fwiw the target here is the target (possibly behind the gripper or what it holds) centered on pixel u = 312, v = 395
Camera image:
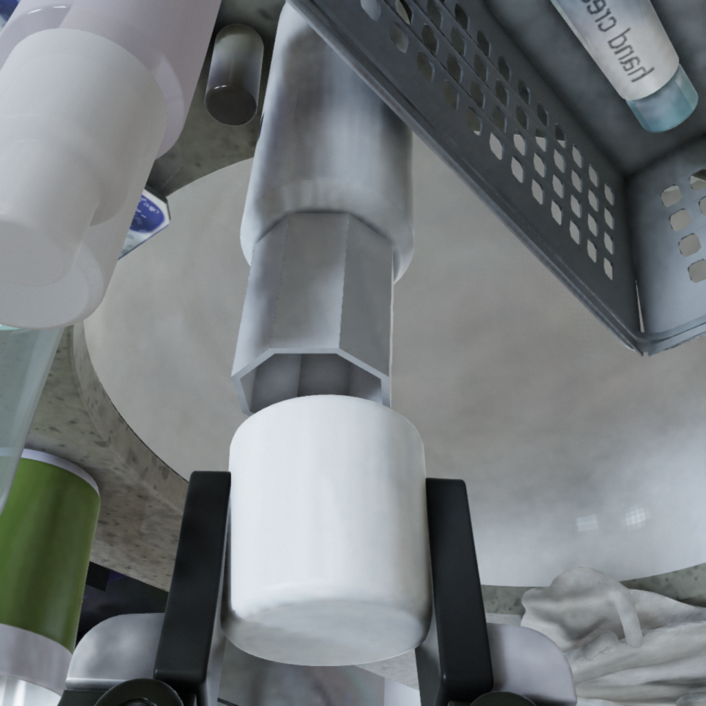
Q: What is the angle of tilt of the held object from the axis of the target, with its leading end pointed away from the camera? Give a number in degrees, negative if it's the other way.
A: +1
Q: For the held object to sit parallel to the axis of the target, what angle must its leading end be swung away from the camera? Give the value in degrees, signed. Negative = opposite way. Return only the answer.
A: -1
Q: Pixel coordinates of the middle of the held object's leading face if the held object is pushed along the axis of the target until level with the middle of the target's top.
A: [328, 423]
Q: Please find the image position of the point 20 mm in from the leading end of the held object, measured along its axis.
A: [326, 549]
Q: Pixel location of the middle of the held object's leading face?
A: [327, 444]
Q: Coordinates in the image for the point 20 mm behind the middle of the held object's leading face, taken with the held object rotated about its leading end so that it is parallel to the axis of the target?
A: [319, 549]
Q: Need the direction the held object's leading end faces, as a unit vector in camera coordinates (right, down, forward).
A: [-0.02, -0.78, 0.62]
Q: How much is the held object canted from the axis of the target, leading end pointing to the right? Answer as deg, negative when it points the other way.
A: -4
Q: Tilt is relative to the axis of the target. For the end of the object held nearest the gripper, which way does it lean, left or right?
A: right
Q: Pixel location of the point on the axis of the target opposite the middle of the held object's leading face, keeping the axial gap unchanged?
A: [310, 417]
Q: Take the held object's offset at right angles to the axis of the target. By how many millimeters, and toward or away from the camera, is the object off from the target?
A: 9 mm away from the camera.
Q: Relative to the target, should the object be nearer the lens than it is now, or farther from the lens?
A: Nearer
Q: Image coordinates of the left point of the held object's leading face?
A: [232, 441]
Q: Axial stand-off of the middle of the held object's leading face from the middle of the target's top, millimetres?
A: 4 mm
